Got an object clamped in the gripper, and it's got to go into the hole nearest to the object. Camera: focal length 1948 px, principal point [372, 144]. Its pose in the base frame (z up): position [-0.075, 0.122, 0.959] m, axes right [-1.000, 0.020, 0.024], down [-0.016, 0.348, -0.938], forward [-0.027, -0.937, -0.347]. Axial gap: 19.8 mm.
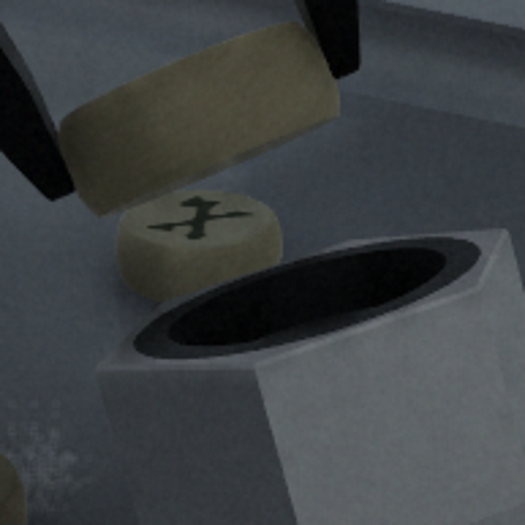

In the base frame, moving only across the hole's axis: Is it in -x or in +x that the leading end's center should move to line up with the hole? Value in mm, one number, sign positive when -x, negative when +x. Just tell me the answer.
6.1
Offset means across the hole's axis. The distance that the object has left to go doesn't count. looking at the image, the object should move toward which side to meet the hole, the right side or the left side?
the right side
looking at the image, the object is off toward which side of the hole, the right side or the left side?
the left side
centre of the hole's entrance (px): [307, 294]
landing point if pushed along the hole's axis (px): [260, 311]
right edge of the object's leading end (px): [344, 114]
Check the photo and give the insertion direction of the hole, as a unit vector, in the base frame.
[-0.27, 0.19, -0.94]
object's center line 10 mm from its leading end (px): [189, 96]
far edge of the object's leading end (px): [225, 169]
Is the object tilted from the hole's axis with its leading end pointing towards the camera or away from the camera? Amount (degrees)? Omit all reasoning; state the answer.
10 degrees towards
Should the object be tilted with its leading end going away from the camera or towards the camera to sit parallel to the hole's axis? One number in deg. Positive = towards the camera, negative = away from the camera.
-10
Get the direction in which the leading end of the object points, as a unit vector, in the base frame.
[-0.41, 0.34, -0.85]
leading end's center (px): [220, 167]
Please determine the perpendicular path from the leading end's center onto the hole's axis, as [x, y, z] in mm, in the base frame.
[-6.1, -2.9, 1.2]
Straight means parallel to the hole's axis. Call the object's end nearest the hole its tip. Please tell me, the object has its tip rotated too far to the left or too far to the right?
Too far to the right.
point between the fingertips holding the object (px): [197, 136]
